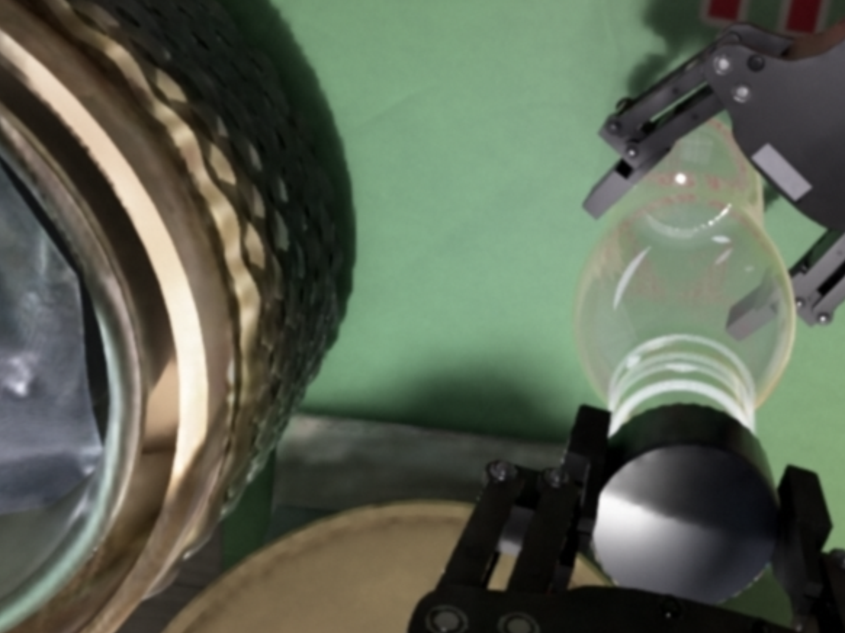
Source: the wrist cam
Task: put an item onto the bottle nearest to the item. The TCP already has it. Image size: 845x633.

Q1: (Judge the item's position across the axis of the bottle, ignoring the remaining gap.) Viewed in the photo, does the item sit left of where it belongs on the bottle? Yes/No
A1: No
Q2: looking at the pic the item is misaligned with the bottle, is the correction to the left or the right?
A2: to the left
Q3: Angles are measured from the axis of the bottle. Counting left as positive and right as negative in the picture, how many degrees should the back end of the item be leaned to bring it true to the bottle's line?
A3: 2°
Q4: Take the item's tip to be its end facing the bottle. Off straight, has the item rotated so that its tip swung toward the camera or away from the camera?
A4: Away from the camera
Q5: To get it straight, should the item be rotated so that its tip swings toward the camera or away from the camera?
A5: Toward the camera
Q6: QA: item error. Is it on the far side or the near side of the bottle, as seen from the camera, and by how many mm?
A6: Far side, 6 mm
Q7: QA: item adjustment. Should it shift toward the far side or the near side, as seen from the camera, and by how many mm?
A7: Near side, 6 mm
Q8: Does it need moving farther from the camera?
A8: No.
